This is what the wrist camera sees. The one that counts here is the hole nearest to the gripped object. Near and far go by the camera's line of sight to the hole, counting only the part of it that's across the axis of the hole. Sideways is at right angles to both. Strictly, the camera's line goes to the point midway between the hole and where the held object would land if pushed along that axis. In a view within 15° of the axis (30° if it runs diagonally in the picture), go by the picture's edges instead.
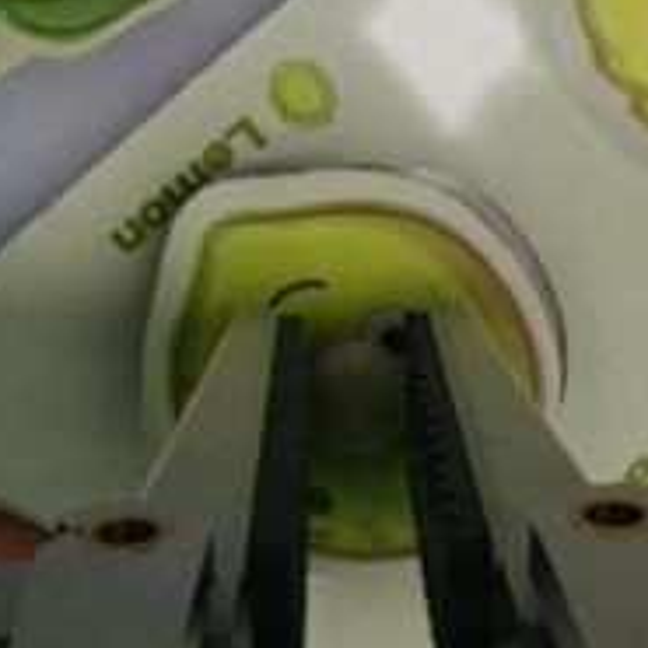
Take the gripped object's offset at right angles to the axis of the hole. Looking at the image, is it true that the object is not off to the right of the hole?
Yes
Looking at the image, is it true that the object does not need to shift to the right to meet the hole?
No
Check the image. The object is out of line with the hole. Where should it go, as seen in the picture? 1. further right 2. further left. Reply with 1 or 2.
1
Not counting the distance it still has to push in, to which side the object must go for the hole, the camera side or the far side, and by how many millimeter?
To the far side, 4.3 mm.
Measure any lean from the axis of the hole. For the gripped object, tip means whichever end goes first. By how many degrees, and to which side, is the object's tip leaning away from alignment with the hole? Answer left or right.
6 degrees, right
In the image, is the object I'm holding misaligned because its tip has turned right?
Yes
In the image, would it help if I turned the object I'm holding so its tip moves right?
No
